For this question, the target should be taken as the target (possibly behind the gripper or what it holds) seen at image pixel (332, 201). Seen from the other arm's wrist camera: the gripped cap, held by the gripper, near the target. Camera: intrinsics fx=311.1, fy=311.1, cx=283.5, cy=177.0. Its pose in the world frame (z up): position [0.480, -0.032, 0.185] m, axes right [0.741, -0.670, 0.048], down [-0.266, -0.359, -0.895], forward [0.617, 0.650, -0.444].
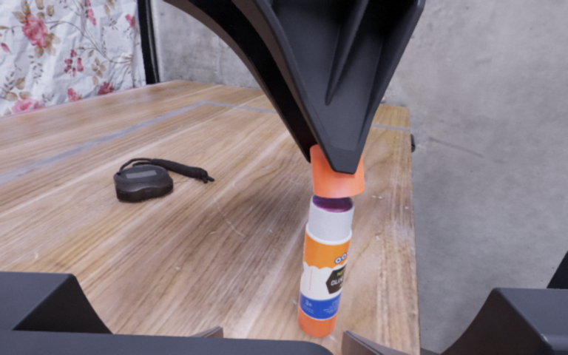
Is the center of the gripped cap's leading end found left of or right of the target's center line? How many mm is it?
2 mm right

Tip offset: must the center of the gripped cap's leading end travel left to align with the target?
yes

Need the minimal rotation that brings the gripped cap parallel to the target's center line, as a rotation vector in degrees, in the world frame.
[16, -2, 0]

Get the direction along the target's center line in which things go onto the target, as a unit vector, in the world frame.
[0.00, 0.00, -1.00]

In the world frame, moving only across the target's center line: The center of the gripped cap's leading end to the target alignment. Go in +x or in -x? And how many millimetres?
1 mm +x

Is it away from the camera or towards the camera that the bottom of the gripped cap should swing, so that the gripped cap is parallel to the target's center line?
away

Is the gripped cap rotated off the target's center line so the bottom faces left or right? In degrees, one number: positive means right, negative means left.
12
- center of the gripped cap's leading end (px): [338, 190]
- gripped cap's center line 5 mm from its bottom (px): [338, 181]
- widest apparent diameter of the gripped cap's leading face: 51 px
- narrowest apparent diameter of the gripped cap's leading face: 15 px
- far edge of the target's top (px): [334, 190]
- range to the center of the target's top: 17.6 cm
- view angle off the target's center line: 60°
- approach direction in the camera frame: [-0.05, 0.89, 0.44]
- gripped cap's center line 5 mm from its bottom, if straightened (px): [339, 181]
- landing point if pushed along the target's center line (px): [336, 204]
